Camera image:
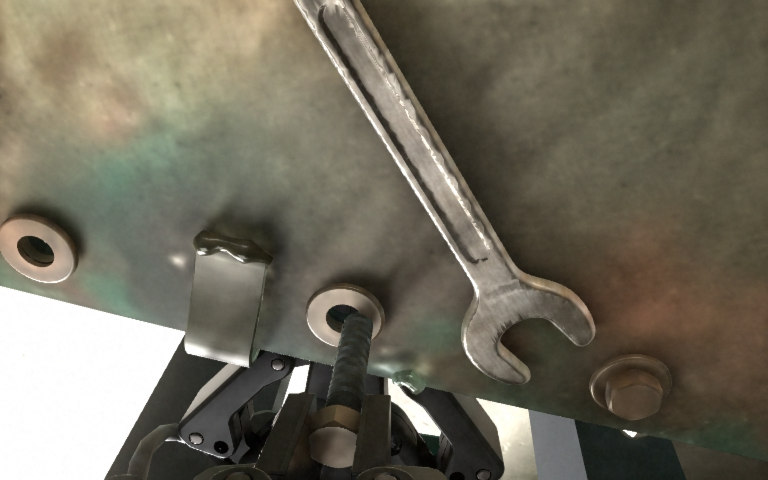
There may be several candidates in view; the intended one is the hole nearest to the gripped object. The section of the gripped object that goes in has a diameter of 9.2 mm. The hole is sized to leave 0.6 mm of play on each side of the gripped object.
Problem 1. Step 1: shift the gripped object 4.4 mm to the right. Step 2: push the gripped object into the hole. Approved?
Not yet. That move goes the wrong way. Move the gripped object 4.4 mm to the left. Then slide it straight in.
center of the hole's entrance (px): (344, 319)
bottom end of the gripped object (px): (358, 323)
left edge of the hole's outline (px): (325, 315)
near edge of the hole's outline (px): (347, 304)
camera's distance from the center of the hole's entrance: 19.0 cm
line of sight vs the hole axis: 39 degrees
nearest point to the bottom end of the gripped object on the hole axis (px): (344, 319)
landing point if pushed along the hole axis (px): (358, 323)
